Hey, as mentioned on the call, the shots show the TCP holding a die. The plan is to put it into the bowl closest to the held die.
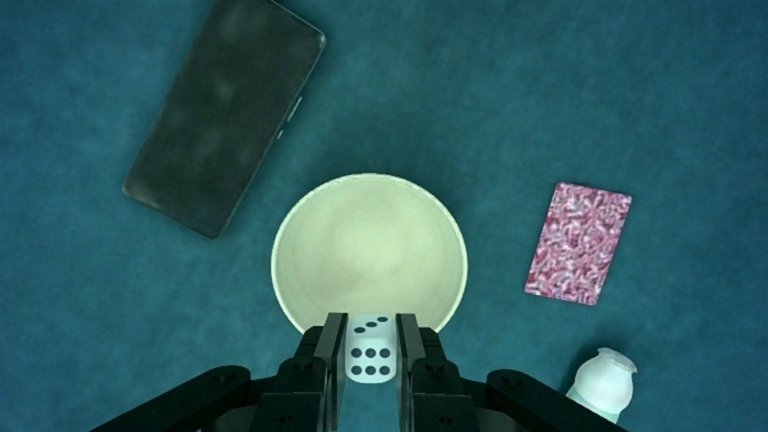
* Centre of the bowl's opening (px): (369, 271)
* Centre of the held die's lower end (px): (371, 333)
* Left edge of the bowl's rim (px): (274, 268)
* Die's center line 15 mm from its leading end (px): (371, 357)
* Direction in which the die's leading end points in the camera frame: [-0.03, -0.26, 0.97]
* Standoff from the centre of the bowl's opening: 95.3 mm
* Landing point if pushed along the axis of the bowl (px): (372, 251)
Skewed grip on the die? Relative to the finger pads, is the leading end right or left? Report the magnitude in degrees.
Left, 1 degree
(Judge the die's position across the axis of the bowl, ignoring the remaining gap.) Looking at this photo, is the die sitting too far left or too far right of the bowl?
It's sitting too far right.
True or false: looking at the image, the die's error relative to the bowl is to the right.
True
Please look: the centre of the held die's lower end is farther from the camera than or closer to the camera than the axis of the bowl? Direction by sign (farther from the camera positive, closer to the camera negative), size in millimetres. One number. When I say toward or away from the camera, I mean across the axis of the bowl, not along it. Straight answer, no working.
-12.0
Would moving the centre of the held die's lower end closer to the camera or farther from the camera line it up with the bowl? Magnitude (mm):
Farther, 12.0 mm
